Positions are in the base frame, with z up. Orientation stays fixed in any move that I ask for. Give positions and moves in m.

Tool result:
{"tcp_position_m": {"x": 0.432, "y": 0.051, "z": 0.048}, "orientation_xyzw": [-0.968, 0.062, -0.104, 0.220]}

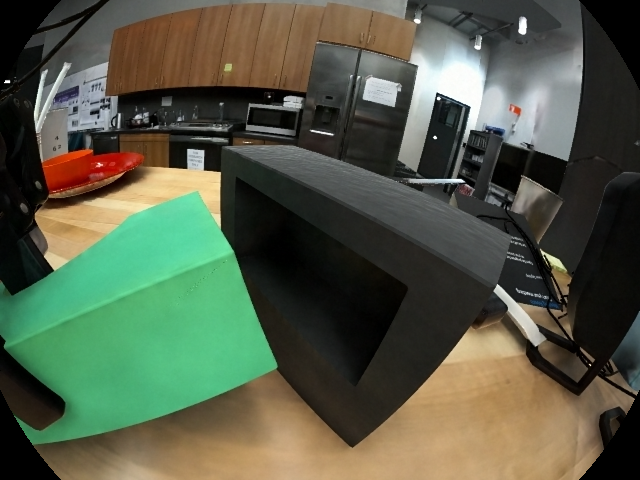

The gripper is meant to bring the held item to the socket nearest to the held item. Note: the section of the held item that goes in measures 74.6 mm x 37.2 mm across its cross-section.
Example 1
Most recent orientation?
[-0.968, 0.062, -0.104, 0.220]
